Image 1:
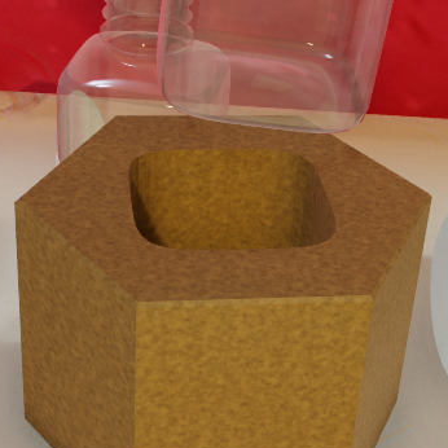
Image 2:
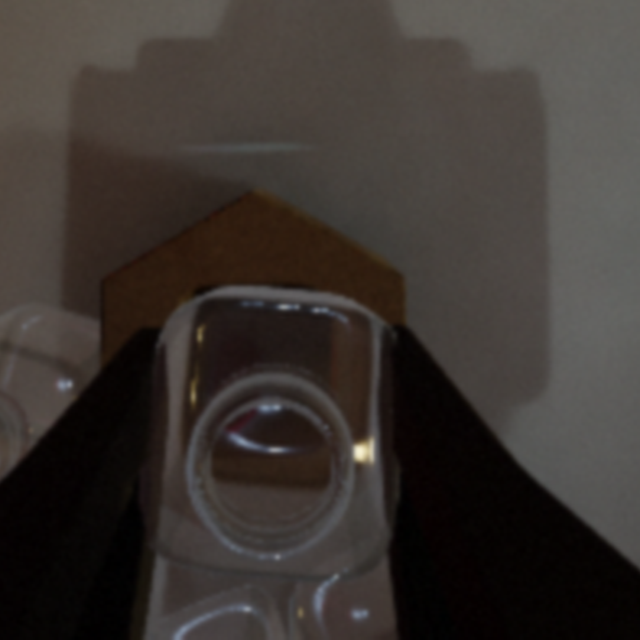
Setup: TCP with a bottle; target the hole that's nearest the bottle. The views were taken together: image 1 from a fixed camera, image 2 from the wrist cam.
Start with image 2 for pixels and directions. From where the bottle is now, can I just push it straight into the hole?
Not yet. Swing the bottle's back end 5° down in the image, pivoting on its leading end. Twist it 6° counterclockwise, as seen from its back end. Shift the bottle 0.50 cm left and 0.21 cm down in the image. Then guide it straight in.
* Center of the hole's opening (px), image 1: [230, 195]
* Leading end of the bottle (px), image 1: [257, 88]
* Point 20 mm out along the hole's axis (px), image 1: [238, 74]
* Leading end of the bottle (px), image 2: [278, 383]
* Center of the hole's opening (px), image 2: [253, 369]
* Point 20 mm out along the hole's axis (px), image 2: [246, 396]
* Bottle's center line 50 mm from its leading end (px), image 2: [272, 453]
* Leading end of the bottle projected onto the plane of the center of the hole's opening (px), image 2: [281, 357]
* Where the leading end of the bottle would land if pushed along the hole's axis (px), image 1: [248, 212]

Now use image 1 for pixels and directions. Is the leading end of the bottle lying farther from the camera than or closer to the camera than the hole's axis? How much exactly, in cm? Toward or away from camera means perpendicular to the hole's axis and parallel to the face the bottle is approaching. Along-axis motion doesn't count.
Closer, 0.46 cm

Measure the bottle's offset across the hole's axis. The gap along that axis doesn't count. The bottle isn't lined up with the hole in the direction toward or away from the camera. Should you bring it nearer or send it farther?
Farther
